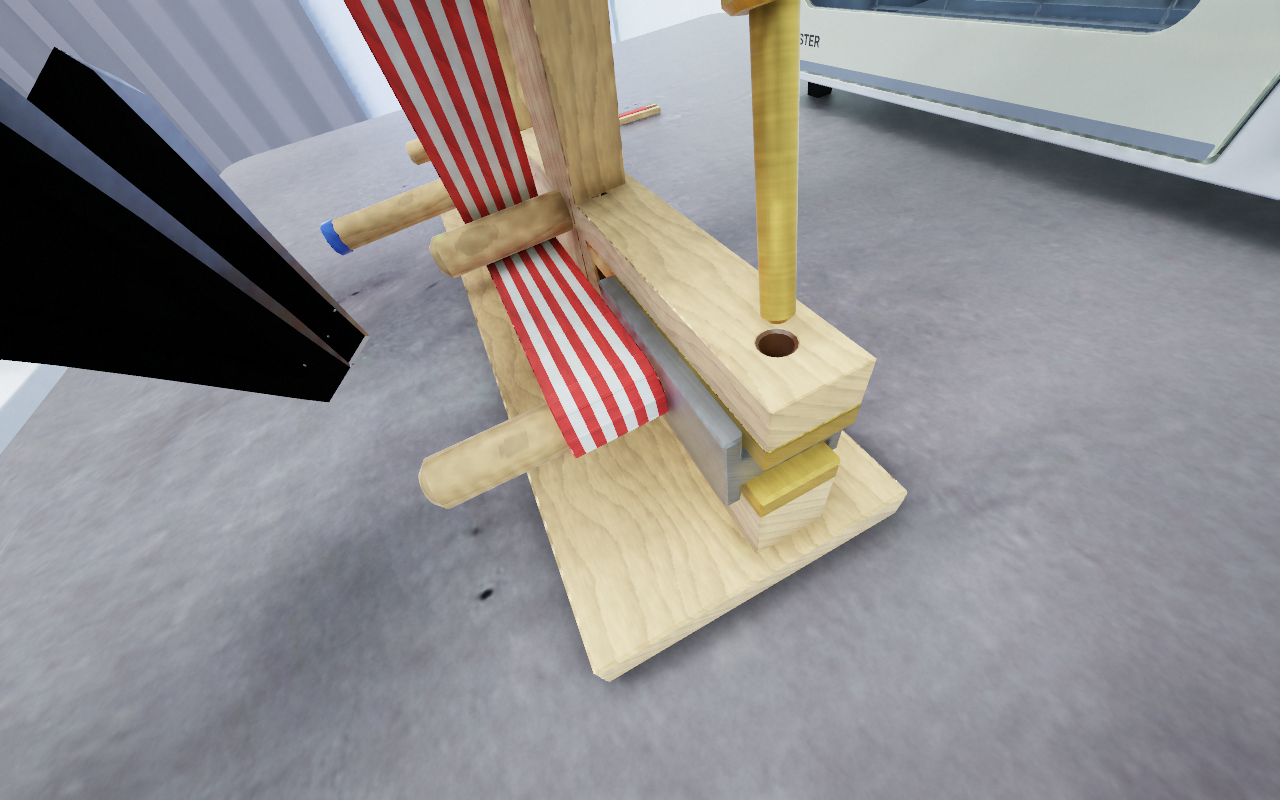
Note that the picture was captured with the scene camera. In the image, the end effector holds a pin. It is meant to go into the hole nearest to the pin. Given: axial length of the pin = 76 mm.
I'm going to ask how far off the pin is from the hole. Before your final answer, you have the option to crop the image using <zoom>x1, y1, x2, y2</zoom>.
<zoom>690, 140, 960, 410</zoom>
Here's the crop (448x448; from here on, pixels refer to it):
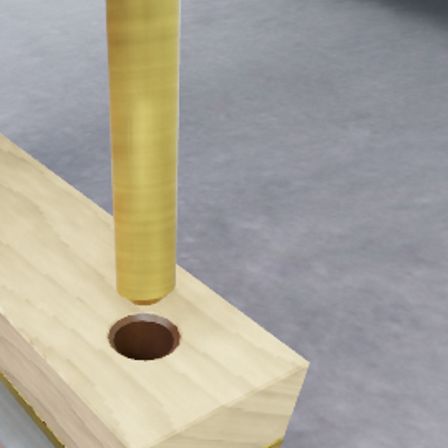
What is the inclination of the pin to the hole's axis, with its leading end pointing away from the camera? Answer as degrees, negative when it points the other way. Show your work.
If it were straight, the pin would be seen about 50° from end-on
It's seen about 63° from end-on
Its tail end leans 63 - 50 = 13° farther from the camera, so its leading end points closer to the camera
Answer: -13
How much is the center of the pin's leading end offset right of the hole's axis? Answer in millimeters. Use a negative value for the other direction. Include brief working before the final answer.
Leading end at (145, 298), hole at (143, 335)
Gap along the axis ≈ 5.3 mm
Pushed straight in, it lands at (142, 335)
Its miss has a component of 1.6 px left
Scale that way ≈ 9.31 px/mm
Offset = 1.6 / 9.31 = 0.2 mm
Answer: -0.2
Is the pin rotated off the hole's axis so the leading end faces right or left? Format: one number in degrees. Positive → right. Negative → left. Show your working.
Leading end at (145, 298)
20 mm back along its center line: (143, 98)
If it were straight, that would be at (163, 116)
The difference has a component of 22.0 px left
At about 11.97 px/mm, that's 22.0 / 11.97 = 1.8 mm
Its tail end leans asin(1.8 / 20) = 5° that way, so its leading end points right
Answer: 5
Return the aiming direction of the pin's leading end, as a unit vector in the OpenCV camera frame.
[0.20, 0.79, 0.57]
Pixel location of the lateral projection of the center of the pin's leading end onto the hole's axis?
(147, 298)
